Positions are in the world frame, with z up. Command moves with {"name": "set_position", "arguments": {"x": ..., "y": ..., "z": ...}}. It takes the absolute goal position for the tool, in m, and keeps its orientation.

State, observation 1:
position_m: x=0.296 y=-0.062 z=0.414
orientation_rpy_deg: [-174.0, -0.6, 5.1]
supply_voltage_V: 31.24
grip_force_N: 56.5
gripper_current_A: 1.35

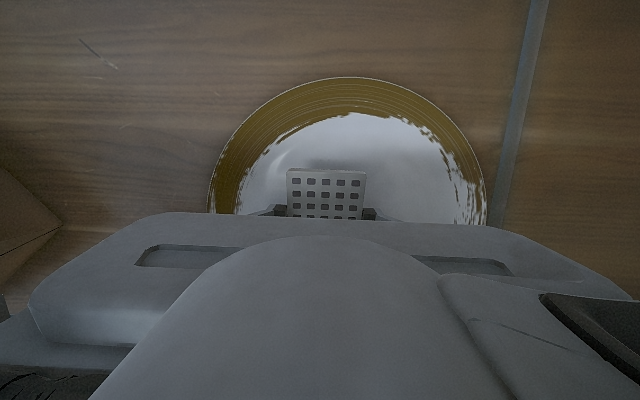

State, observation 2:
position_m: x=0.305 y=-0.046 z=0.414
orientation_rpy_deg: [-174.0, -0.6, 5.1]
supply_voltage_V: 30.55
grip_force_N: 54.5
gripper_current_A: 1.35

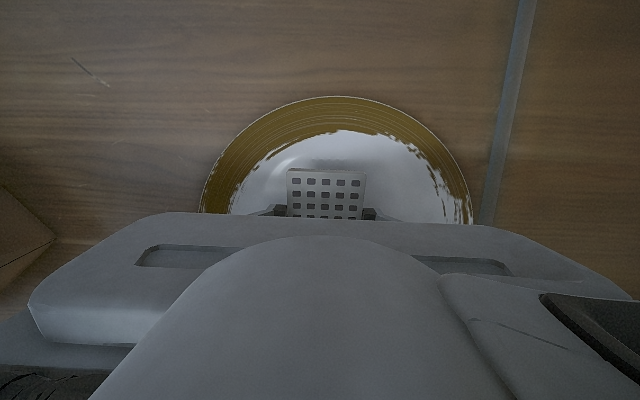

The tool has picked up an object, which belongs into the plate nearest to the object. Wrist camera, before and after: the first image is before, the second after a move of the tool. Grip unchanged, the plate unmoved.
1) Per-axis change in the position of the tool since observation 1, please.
x=0.009 y=0.016 z=0.000
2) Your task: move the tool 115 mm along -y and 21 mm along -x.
{"name": "set_position", "arguments": {"x": 0.284, "y": -0.161, "z": 0.414}}
